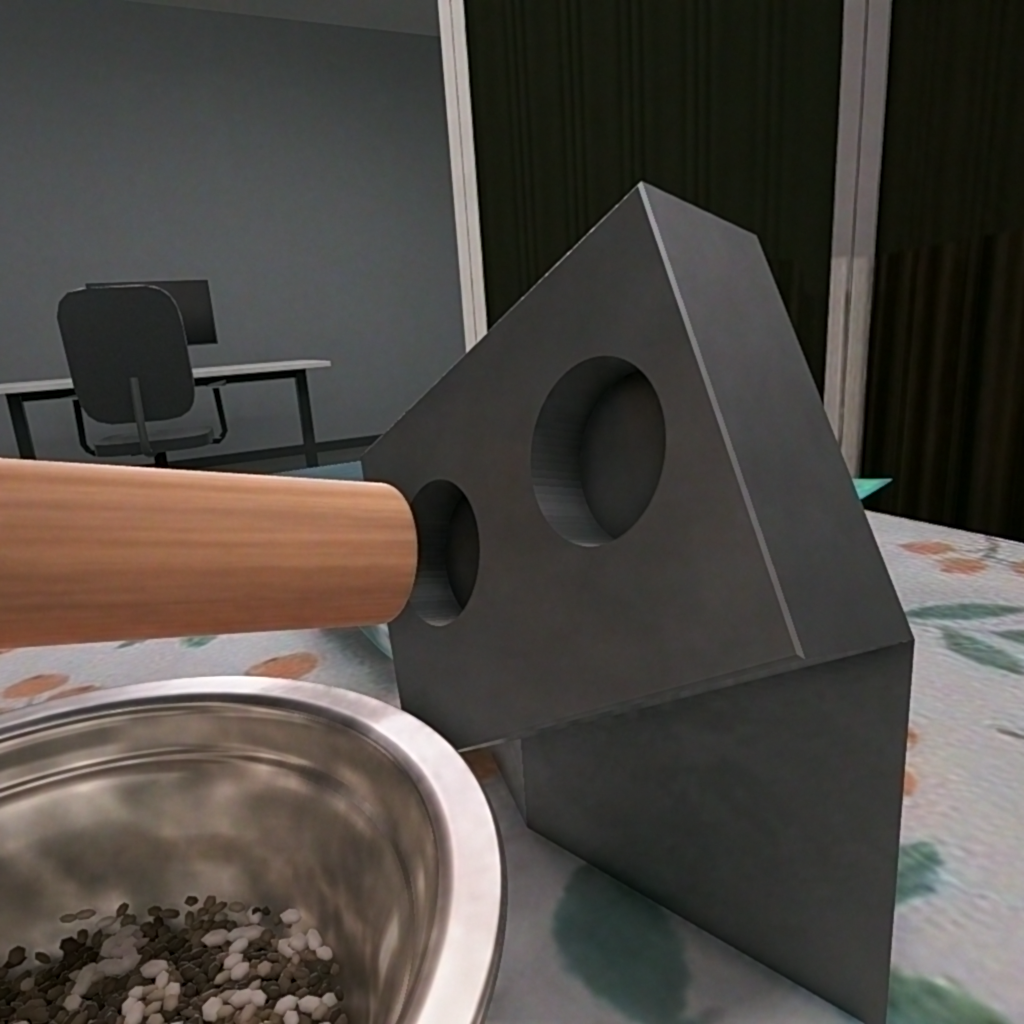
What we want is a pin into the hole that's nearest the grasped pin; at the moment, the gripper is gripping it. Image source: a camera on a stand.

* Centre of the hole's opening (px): [437, 552]
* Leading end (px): [384, 553]
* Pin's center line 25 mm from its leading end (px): [251, 554]
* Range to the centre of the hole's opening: 14.0 cm
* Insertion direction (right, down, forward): [0.78, 0.03, 0.63]
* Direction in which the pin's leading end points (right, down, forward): [0.78, 0.03, 0.62]
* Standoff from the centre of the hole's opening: 8.9 mm
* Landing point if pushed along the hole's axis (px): [424, 553]

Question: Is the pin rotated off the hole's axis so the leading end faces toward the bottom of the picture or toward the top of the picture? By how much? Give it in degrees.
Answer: 0 degrees

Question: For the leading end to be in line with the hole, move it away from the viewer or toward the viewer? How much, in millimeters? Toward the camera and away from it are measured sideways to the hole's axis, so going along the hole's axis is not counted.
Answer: 4.6 mm toward

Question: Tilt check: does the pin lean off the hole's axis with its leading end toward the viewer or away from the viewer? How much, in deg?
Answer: 1 degree toward
